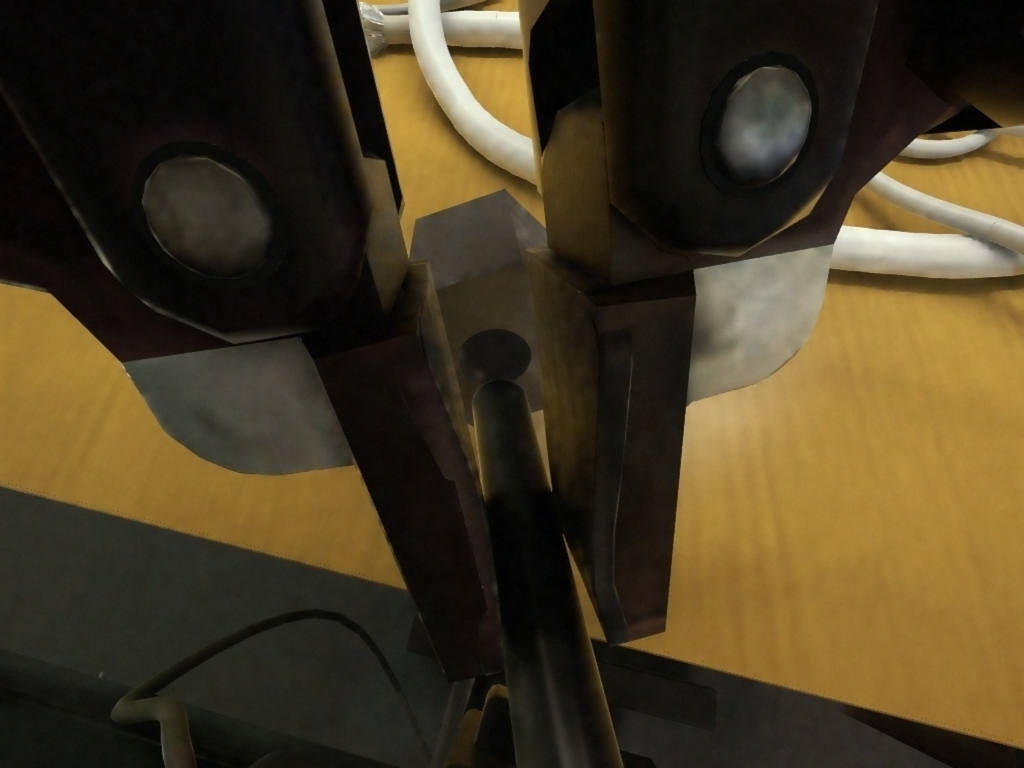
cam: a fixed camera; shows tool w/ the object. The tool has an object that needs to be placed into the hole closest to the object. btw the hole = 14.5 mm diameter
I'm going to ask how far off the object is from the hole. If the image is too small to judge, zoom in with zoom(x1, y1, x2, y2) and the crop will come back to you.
zoom(360, 270, 670, 580)
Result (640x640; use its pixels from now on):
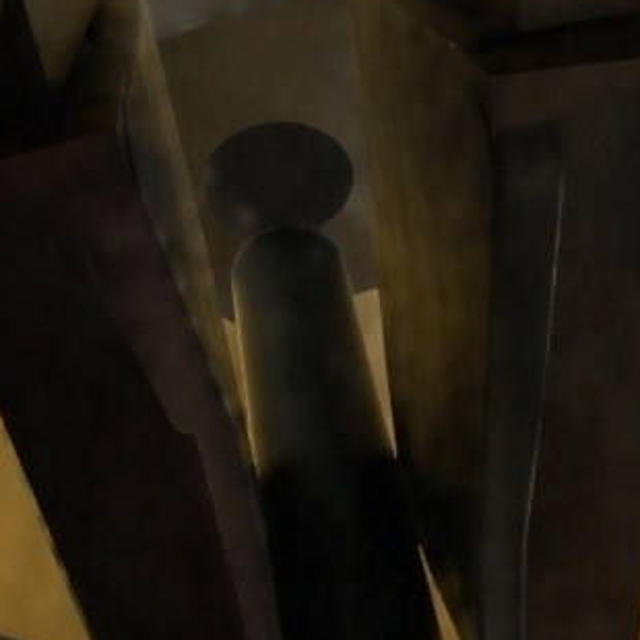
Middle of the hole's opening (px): [278, 183]
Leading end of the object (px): [284, 251]
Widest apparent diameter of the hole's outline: 151 px
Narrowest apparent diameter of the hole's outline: 115 px
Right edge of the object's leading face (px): [334, 243]
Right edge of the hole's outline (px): [353, 175]
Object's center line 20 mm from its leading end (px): [320, 442]
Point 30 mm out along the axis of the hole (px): [307, 455]
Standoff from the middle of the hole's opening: 8.7 mm
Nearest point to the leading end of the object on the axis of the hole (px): [285, 246]
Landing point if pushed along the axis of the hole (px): [277, 188]
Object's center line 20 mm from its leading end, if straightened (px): [304, 444]
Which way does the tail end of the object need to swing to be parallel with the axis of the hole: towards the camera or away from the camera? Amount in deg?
0°
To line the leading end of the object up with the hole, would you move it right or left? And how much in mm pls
0.1 mm right
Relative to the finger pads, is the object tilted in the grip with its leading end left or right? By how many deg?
1° right
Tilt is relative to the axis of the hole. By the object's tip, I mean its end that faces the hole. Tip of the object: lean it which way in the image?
Right
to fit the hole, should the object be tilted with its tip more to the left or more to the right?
right
